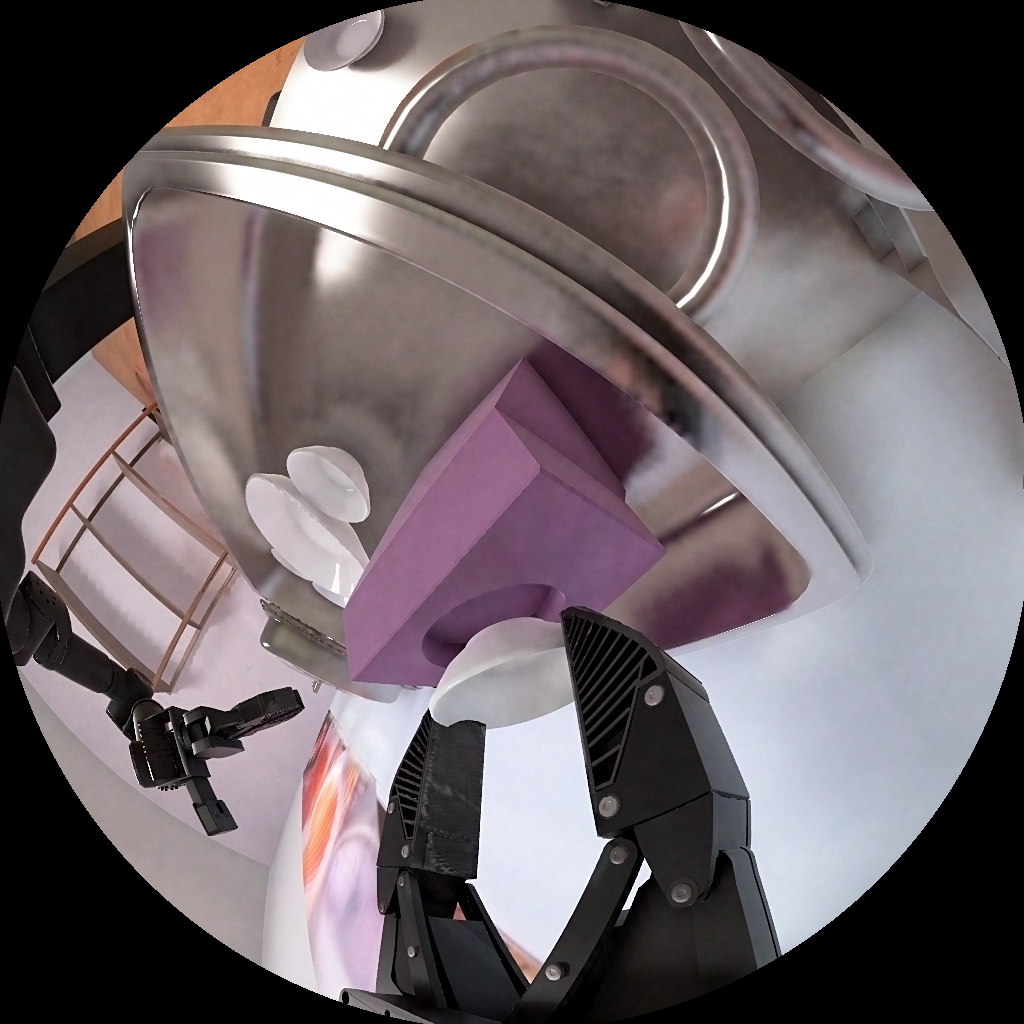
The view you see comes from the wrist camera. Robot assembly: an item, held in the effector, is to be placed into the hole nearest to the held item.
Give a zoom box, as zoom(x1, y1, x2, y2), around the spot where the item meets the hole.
zoom(340, 460, 600, 720)
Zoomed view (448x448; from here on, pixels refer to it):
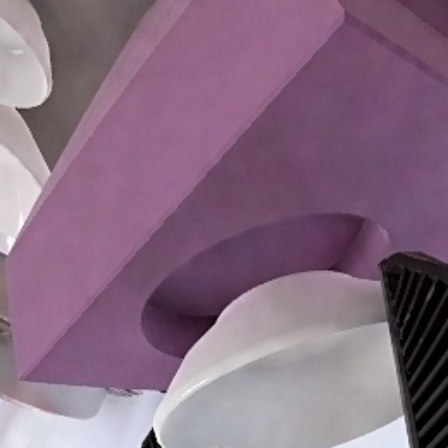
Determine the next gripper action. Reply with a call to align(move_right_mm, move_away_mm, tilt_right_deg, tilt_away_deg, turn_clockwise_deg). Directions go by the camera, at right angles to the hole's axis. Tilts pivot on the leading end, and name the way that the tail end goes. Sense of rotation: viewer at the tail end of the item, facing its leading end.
align(-2.5, 0.6, 4, 4, 0)
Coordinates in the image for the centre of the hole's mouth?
(270, 297)
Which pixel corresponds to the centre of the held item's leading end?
(290, 315)
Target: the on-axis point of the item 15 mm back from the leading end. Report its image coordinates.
(309, 371)
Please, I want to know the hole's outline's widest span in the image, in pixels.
263
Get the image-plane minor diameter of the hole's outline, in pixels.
121
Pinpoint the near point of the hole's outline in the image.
(242, 231)
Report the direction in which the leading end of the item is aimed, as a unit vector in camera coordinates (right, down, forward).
[-0.29, -0.61, 0.74]
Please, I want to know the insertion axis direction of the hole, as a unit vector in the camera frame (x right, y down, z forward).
[-0.36, -0.64, 0.68]
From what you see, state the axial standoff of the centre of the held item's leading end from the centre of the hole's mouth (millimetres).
7
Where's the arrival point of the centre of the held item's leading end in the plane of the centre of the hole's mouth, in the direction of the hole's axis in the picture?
(280, 292)
